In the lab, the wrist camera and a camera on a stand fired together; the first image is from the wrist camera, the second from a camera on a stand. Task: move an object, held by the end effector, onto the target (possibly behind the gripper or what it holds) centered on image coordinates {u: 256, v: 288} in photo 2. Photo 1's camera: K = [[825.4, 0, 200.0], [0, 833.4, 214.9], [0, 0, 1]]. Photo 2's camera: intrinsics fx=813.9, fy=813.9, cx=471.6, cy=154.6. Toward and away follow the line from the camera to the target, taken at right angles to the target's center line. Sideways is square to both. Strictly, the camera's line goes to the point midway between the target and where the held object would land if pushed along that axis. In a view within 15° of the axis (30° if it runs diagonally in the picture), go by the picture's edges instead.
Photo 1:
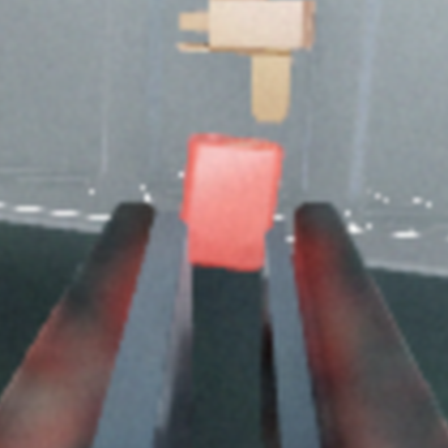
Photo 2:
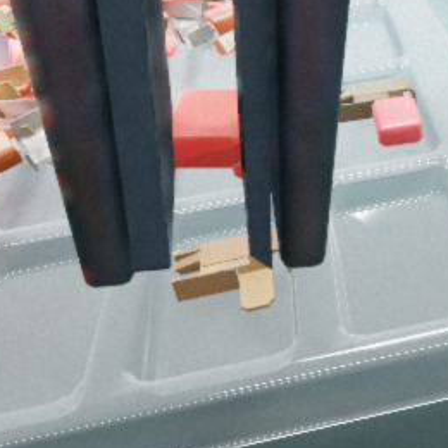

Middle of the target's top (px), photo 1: [269, 88]
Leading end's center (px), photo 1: [229, 194]
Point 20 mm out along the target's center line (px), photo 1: [239, 120]
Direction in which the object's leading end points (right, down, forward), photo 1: [0.05, -0.32, 0.94]
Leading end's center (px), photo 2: [210, 146]
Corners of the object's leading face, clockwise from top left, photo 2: [180, 122], [250, 123], [243, 172], [164, 172]
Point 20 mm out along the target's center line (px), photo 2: [220, 160]
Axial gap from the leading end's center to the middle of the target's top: 25 mm
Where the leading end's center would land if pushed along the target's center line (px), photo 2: [258, 315]
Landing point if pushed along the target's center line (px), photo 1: [268, 137]
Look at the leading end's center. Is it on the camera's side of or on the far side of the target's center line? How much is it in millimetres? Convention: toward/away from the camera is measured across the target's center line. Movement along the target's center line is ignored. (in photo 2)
Camera's side, 6 mm
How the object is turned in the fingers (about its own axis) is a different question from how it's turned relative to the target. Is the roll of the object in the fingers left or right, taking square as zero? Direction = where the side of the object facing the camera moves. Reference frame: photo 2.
Left
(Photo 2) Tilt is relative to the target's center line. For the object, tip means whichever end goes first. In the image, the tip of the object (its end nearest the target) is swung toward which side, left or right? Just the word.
left
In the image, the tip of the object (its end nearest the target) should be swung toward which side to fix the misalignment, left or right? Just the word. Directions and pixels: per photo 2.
right
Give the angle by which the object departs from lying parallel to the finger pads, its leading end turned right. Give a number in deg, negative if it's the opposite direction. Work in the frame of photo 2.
0
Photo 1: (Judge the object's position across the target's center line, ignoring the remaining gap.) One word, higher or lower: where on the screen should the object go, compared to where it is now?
higher
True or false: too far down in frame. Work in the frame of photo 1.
True
